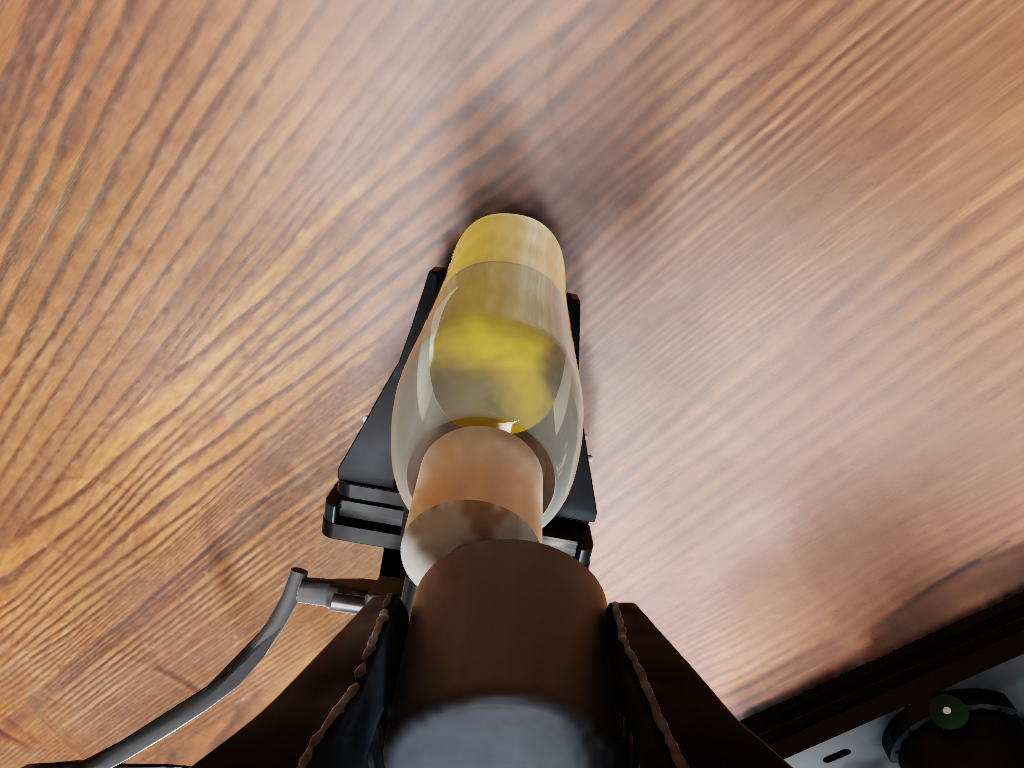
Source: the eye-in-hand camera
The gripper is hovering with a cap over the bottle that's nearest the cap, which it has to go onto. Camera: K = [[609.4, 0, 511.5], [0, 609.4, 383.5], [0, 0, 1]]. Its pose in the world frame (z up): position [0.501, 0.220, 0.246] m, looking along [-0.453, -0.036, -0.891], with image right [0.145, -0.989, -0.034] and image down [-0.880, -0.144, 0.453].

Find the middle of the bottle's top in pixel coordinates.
(470, 560)
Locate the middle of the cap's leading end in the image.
(510, 614)
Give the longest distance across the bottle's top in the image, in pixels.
141 px
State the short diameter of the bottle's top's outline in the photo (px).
107 px
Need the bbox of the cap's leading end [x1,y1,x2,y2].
[414, 539, 607, 680]
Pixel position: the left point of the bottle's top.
(398, 554)
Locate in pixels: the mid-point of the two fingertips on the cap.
(509, 635)
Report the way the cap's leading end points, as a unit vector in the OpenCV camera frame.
[0.03, -0.45, 0.89]
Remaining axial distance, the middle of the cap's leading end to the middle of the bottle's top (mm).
12 mm
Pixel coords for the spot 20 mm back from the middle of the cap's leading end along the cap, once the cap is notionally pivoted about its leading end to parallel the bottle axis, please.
(505, 730)
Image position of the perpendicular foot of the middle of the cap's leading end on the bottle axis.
(463, 612)
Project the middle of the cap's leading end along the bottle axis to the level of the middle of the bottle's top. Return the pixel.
(512, 562)
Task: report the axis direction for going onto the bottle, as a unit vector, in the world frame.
[0.00, 0.00, -1.00]
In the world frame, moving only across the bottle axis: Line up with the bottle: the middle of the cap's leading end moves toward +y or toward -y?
+y
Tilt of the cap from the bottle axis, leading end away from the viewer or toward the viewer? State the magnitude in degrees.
away, 0.3 deg
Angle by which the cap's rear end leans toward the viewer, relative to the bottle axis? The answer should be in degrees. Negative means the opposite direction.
+0.3
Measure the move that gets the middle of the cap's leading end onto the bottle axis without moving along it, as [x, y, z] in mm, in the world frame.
[-0.8, 7.7, 0.0]
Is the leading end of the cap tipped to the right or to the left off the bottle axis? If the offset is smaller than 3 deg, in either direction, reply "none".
none
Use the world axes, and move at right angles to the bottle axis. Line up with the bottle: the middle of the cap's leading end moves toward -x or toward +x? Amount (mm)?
-x, 1 mm
